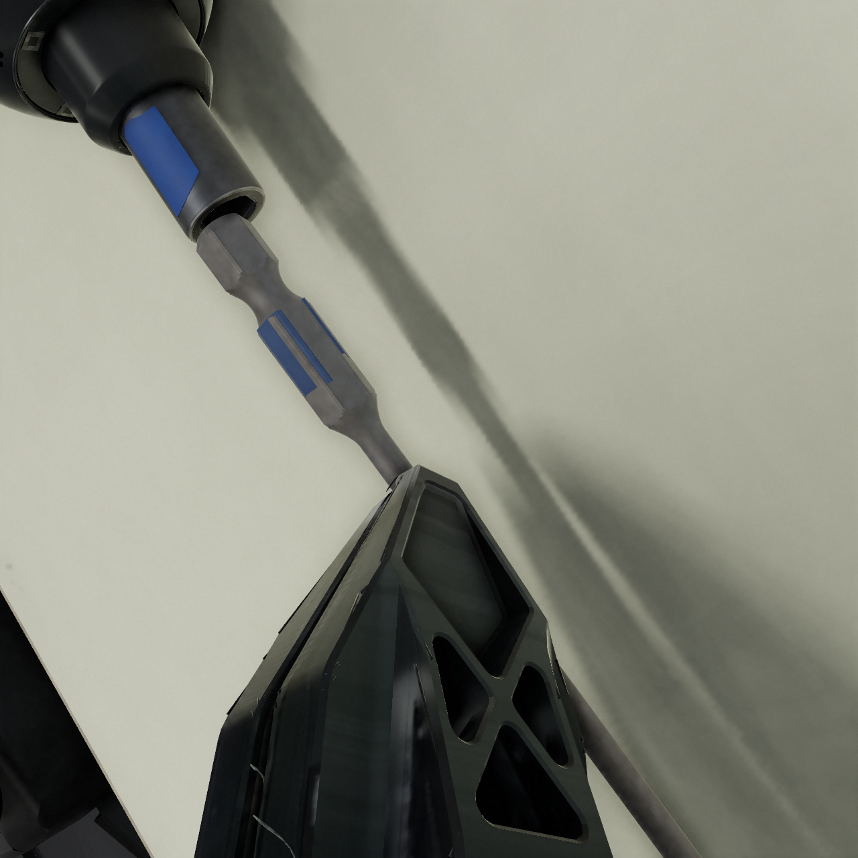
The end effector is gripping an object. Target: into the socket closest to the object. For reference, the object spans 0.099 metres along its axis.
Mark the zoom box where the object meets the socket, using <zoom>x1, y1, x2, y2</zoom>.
<zoom>130, 120, 450, 440</zoom>
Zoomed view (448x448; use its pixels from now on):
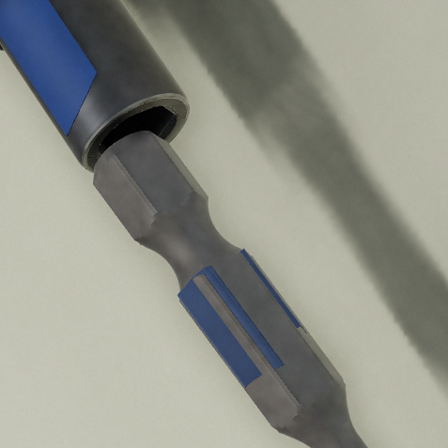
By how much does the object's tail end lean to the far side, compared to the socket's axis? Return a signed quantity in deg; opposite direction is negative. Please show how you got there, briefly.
If it were straight, the object would be seen about 66° from end-on
It's seen about 69° from end-on
Its tail end leans 69 - 66 = 3° to the far side, so its leading end points to the near side
Answer: 3
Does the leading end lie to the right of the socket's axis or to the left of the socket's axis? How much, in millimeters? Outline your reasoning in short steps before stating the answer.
Leading end at (122,151), socket at (138,135)
Gap along the axis ≈ 1.1 mm
Pushed straight in, it lands at (115,140)
Its miss has a component of 21.7 px left
Scale that way ≈ 12.35 px/mm
Offset = 21.7 / 12.35 = 1.8 mm
Answer: 1.8 mm left
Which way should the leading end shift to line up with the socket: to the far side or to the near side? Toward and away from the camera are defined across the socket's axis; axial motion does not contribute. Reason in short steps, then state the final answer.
Leading end at (122,151), socket at (138,135)
Gap along the axis ≈ 1.1 mm
Pushed straight in, it lands at (115,140)
Its miss has a component of 8.4 px to the near side
Scale that way ≈ 5.41 px/mm
Offset = 8.4 / 5.41 = 1.6 mm
Answer: Far side
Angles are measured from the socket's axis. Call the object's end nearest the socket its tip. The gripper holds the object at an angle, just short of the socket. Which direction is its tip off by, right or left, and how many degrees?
Left, 2 degrees
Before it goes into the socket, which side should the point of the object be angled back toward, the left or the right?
It should be angled back toward the right.
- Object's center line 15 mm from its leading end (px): (233,301)
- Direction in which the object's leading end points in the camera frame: [-0.60, -0.80, 0.02]
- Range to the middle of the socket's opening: 9.9 cm
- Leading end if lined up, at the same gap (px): (145,147)
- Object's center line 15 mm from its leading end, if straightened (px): (224,303)
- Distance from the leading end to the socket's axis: 2.3 mm
